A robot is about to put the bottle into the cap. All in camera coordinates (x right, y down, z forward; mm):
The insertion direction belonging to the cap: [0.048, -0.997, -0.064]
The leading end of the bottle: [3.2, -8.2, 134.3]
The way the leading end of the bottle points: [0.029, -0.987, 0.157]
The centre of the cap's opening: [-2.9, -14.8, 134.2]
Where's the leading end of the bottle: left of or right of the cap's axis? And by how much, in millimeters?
right, 6.4 mm

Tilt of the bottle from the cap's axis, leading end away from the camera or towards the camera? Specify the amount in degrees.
away, 13 degrees

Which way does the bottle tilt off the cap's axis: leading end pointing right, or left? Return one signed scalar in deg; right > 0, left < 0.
-1
